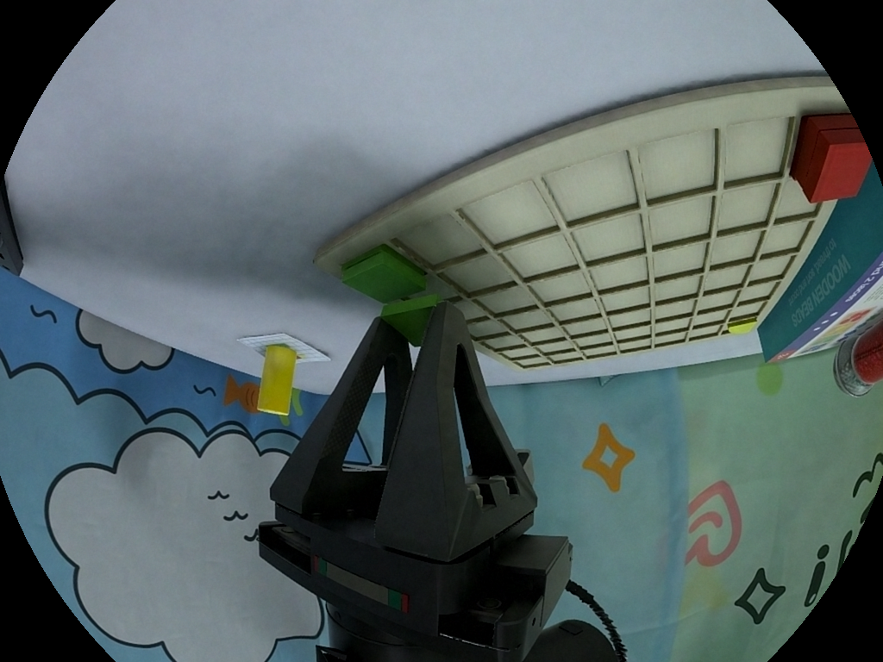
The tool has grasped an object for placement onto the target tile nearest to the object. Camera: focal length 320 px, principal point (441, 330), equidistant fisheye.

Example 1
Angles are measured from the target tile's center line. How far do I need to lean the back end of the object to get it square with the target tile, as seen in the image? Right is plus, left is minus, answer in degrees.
7°
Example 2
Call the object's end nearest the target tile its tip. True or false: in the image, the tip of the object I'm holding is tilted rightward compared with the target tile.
True
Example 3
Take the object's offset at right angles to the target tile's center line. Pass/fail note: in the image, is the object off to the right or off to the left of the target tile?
Off to the right
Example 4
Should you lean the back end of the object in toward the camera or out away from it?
away
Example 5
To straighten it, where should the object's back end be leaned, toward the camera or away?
It should be leaned away from the camera.
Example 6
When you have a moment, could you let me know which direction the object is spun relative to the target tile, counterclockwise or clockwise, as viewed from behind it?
Clockwise
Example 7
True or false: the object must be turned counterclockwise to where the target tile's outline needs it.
True
